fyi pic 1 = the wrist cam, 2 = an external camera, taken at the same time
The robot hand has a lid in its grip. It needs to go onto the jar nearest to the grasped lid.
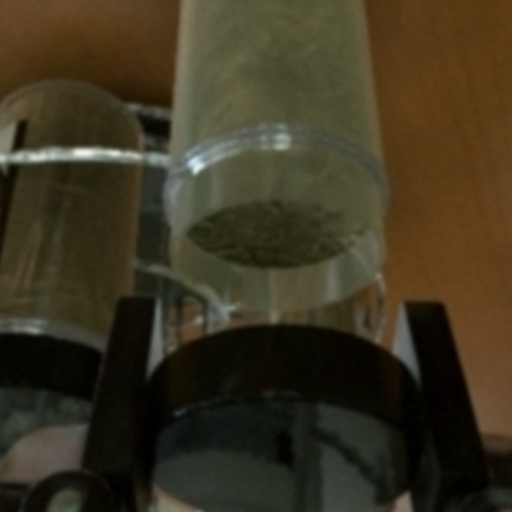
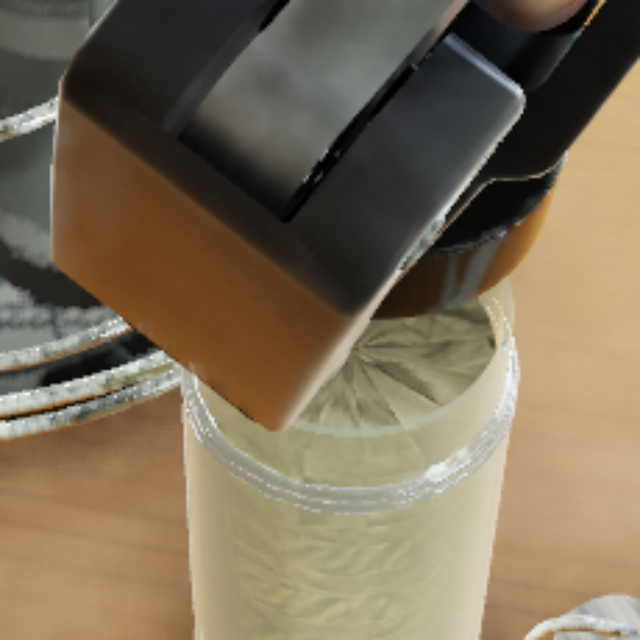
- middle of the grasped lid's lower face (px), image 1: [281, 399]
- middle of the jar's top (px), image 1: [277, 260]
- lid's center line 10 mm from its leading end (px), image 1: [281, 456]
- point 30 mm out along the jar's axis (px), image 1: [280, 413]
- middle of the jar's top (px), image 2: [353, 303]
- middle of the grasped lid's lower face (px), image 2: [359, 158]
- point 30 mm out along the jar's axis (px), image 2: [361, 143]
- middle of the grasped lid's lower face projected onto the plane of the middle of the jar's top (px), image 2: [352, 304]
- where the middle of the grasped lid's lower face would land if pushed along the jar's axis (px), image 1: [278, 260]

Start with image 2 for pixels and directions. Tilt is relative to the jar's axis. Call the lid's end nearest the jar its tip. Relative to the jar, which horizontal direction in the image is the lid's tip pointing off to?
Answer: Left

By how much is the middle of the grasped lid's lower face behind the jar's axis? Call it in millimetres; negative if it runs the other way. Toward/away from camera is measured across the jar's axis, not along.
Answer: -0.1

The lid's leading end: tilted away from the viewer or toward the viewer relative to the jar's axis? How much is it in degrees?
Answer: away, 3 degrees
